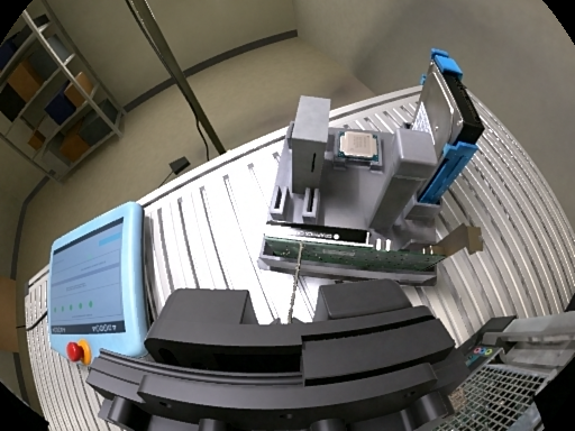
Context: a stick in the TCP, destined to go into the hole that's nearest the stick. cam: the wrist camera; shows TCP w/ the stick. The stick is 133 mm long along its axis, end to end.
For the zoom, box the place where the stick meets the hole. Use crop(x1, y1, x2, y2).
crop(140, 90, 430, 380)
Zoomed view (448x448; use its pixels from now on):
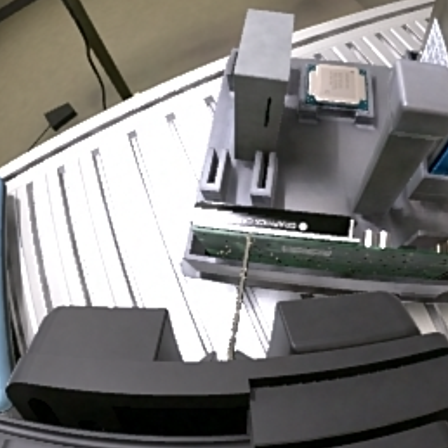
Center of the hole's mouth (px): (267, 113)
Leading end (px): (248, 242)
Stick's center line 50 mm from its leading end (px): (232, 341)
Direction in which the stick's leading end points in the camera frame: [0.17, -0.87, 0.46]
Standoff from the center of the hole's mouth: 86.2 mm
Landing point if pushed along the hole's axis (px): (268, 105)
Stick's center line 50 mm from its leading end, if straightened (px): (232, 341)
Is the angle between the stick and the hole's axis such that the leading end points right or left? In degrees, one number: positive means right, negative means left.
0
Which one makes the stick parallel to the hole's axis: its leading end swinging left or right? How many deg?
0°
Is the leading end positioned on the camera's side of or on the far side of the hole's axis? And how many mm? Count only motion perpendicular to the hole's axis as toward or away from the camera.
Camera's side, 7.9 mm
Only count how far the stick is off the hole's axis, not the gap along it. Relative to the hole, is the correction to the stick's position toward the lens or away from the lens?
Away from the lens
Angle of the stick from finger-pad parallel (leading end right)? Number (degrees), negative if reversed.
+12
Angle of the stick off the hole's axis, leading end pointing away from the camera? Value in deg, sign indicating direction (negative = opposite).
+5
